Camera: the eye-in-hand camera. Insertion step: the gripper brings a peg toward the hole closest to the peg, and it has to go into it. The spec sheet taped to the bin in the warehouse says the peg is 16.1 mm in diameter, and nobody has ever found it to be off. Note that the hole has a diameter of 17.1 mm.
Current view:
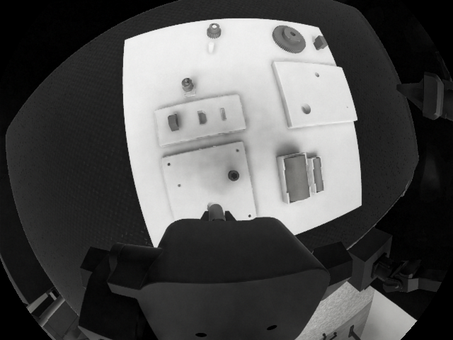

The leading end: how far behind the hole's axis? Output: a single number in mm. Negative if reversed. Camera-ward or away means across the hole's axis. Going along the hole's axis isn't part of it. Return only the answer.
-3
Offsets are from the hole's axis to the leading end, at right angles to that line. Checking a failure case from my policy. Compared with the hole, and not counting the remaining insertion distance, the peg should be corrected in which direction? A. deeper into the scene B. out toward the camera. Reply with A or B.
A
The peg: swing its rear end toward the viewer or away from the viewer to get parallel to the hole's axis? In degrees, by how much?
0°
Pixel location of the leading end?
(215, 210)
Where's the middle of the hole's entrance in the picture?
(213, 207)
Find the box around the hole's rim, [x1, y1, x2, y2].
[207, 201, 220, 213]
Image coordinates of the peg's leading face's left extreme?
(208, 211)
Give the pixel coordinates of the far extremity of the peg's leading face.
(216, 216)
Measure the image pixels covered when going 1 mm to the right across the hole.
0.8
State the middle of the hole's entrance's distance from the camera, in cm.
22.2 cm
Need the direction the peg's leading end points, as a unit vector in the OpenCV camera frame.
[-0.10, -0.06, 0.99]
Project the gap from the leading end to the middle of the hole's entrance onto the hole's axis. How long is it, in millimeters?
Can't tell exactly at this size: about 15 to 38 mm. A closer look would help.
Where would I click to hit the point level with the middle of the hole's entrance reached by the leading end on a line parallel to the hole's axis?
(214, 204)
